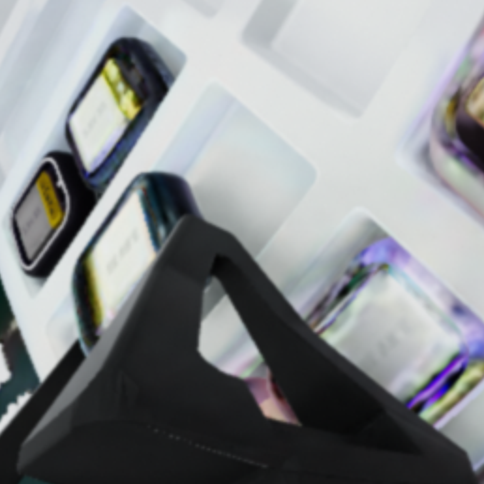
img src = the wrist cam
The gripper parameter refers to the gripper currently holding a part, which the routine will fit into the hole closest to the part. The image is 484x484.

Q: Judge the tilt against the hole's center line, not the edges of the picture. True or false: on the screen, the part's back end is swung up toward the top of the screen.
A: True

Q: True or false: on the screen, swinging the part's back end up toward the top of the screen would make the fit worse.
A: True

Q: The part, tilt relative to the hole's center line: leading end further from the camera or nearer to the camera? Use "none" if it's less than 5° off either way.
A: Nearer

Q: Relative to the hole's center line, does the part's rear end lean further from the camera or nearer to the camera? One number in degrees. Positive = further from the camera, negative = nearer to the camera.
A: 9

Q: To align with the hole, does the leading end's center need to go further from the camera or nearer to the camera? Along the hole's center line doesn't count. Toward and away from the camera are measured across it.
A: Further

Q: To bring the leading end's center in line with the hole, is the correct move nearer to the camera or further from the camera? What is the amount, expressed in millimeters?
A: 9.0 mm further

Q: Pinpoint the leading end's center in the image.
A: [153, 275]

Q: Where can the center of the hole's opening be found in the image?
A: [147, 276]

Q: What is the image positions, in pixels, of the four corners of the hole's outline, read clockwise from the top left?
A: [213, 70], [321, 176], [88, 437], [41, 327]

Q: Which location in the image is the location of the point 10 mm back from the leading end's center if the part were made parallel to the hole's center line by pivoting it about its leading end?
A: [124, 274]

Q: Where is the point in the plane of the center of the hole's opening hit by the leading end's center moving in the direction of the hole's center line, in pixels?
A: [168, 275]

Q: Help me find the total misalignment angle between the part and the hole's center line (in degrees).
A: 14
